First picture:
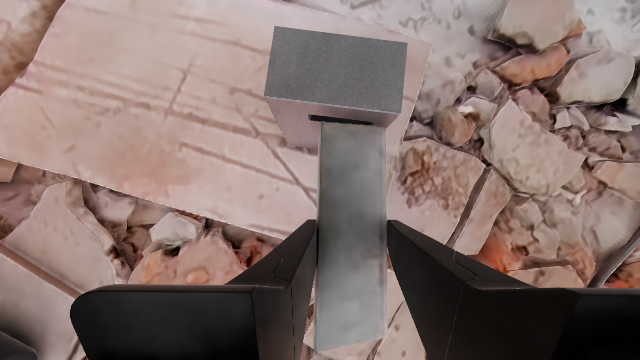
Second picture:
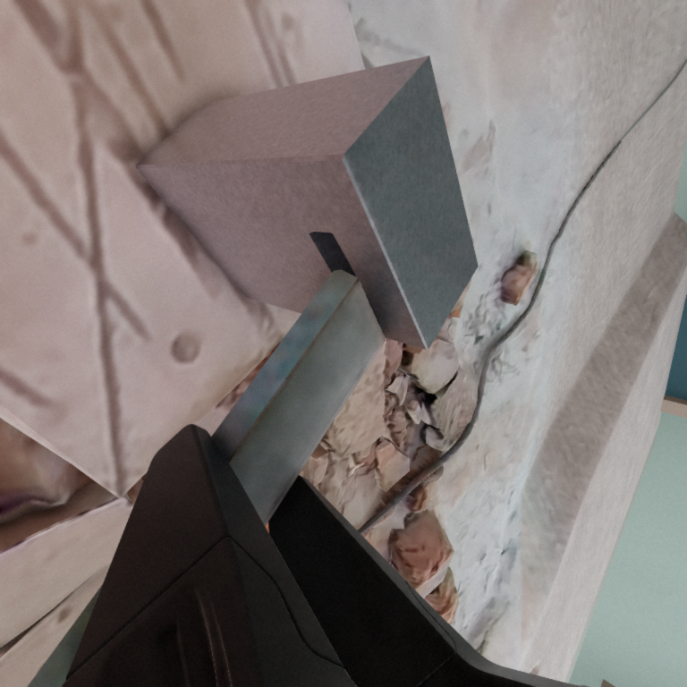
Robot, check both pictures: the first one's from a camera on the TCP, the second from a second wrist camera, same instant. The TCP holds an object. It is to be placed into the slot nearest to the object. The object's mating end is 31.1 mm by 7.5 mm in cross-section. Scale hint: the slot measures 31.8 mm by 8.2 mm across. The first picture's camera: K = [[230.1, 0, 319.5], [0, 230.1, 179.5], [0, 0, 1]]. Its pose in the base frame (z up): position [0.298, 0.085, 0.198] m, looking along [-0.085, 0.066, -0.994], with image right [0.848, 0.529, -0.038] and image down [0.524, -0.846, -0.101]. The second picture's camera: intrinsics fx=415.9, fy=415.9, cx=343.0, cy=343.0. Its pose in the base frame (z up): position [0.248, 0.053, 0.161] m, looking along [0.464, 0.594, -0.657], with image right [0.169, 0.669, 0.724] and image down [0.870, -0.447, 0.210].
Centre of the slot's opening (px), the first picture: (341, 121)
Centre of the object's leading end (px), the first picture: (352, 124)
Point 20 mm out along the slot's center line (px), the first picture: (336, 162)
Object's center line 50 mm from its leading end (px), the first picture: (351, 235)
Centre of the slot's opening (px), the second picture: (347, 281)
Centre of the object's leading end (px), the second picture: (363, 306)
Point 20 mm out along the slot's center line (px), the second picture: (301, 343)
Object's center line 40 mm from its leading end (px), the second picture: (268, 445)
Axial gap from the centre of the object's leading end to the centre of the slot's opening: 2.8 mm
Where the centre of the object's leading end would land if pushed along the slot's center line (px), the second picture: (369, 297)
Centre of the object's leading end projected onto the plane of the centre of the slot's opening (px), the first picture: (352, 118)
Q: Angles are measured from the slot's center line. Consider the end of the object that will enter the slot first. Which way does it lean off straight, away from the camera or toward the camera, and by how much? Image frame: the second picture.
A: Toward the camera, 9°
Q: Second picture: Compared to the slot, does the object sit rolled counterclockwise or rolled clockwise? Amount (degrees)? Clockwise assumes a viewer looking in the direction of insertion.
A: Clockwise, 14°
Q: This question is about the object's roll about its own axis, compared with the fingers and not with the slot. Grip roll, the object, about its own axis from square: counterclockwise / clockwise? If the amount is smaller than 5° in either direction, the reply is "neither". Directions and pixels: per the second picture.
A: Clockwise
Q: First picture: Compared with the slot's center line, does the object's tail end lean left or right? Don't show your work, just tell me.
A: Right
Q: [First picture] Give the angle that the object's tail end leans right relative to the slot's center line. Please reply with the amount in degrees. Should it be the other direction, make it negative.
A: +6
